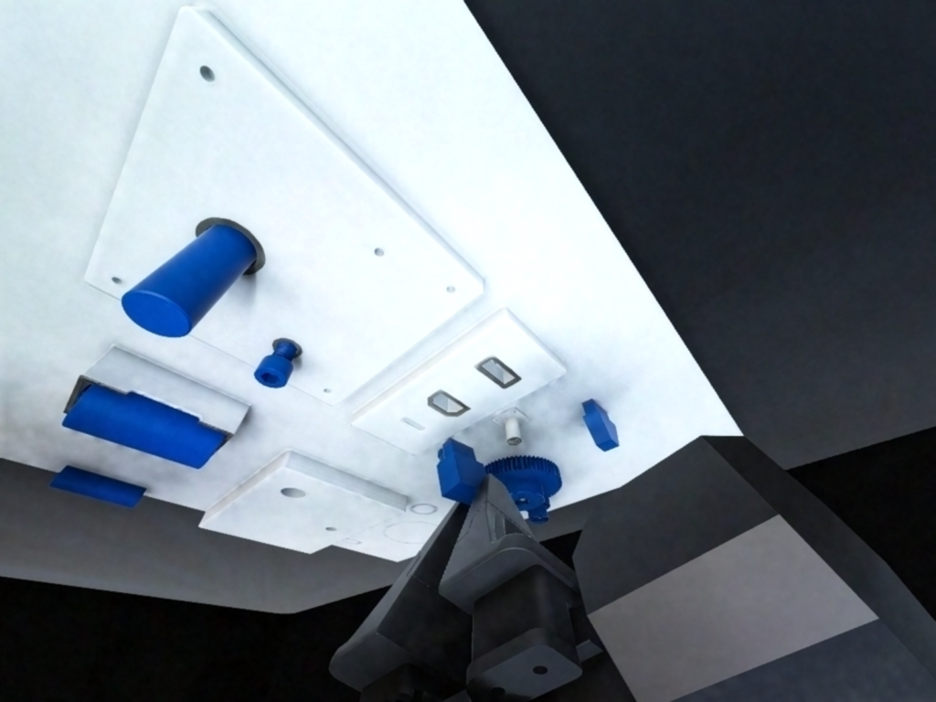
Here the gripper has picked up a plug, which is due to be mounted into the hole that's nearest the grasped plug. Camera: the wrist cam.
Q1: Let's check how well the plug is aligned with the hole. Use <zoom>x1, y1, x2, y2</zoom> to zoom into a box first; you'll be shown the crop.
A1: <zoom>390, 360, 570, 540</zoom>
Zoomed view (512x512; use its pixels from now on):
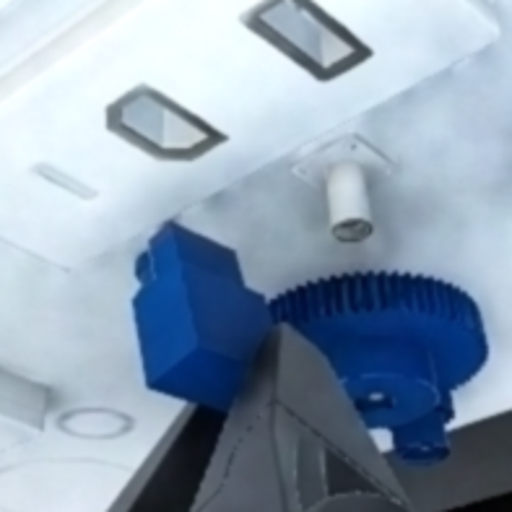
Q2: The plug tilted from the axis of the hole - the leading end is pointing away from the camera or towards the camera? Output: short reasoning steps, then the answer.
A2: If it were straight, the plug would be seen about 59° from end-on
It's seen about 53° from end-on
Its tail end leans 59 - 53 = 6° towards the camera, so its leading end points away from the camera
Answer: Away
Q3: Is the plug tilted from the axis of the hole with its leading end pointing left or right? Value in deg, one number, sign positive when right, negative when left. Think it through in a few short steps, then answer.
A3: Leading end at (188, 248)
20 mm back along its center line: (211, 347)
If it were straight, that would be at (187, 356)
The difference has a component of 23.2 px right
At about 6.05 px/mm, that's 23.2 / 6.05 = 3.8 mm
Its tail end leans asin(3.8 / 20) = 11° that way, so its leading end points left
Answer: -11
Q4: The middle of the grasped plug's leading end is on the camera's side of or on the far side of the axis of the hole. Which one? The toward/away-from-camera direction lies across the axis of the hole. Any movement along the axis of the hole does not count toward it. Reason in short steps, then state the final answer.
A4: Leading end at (188, 248), hole at (160, 128)
Gap along the axis ≈ 22.4 mm
Pushed straight in, it lands at (189, 147)
Its miss has a component of 19.2 px away from the camera
Scale that way ≈ 3.12 px/mm
Offset = 19.2 / 3.12 = 6.2 mm
Answer: Far side
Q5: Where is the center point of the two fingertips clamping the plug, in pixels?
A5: (265, 358)
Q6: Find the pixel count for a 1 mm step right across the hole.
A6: 5.2
